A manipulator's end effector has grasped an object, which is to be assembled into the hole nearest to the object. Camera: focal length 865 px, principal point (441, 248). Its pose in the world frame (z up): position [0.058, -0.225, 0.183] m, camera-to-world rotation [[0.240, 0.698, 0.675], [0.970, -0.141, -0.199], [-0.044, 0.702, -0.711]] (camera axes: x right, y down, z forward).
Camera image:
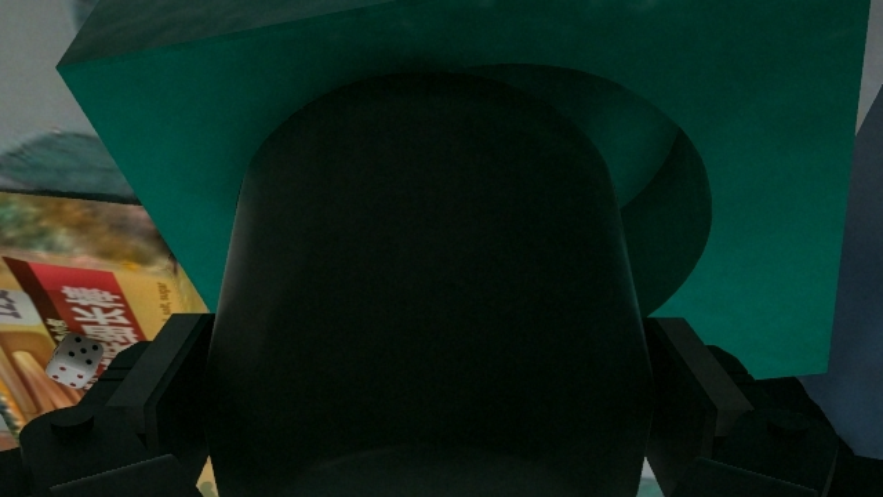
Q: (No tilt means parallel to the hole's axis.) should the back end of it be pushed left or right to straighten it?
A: left
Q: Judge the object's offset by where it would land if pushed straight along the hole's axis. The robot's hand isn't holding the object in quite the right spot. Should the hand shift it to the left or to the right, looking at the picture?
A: It should shift it to the right.
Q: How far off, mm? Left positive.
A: 16 mm
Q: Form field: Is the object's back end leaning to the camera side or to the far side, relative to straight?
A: The back end leans 4.6° to the camera side.
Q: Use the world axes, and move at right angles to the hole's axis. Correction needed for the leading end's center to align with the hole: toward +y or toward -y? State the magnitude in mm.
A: +y, 16 mm
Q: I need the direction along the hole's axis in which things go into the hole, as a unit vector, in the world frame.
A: [0.00, 0.00, -1.00]
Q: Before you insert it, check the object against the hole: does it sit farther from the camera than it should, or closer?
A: Closer
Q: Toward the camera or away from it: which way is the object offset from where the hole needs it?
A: Toward
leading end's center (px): (428, 241)
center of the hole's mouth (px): (509, 233)
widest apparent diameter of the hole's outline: 400 px
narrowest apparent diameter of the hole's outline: 291 px
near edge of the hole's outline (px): (521, 62)
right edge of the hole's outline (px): (708, 239)
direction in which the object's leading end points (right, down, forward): [-0.02, -0.64, 0.77]
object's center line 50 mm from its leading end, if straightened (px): (411, 458)
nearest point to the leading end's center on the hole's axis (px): (509, 250)
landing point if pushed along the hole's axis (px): (429, 225)
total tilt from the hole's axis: 5.7 deg
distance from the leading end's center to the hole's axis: 16 mm
